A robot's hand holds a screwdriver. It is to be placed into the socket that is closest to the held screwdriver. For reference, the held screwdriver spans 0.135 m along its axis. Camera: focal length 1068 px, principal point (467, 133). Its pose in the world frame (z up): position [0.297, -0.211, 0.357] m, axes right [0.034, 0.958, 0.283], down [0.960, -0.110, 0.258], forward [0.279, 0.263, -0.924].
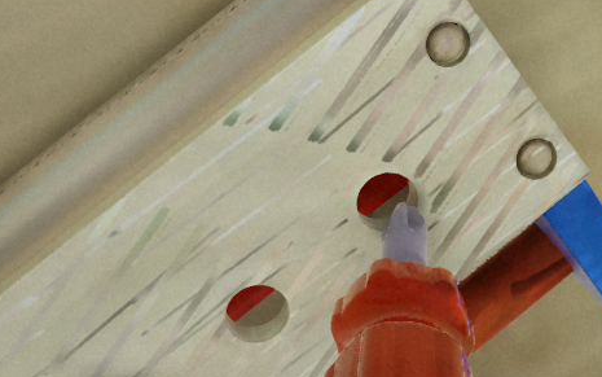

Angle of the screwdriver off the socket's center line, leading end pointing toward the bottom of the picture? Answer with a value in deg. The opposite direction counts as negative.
-1
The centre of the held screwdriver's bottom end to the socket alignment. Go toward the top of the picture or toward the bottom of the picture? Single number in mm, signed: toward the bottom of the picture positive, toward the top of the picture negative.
0.5
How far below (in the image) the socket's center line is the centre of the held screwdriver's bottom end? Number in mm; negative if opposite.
-0.5
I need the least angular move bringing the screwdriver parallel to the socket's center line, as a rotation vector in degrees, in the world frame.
[-13, 0, 0]
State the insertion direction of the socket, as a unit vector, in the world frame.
[0.00, 0.00, -1.00]
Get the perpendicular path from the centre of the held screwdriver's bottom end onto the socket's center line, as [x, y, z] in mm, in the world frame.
[0.4, -2.2, 0.0]
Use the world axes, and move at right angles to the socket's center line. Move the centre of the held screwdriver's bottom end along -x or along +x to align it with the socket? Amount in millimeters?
+x, 0.4 mm
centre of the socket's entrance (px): (387, 202)
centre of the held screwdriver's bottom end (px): (404, 211)
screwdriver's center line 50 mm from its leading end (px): (404, 306)
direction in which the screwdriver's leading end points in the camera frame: [-0.05, -0.28, 0.96]
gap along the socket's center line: 8.7 mm
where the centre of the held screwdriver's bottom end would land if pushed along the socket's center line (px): (396, 199)
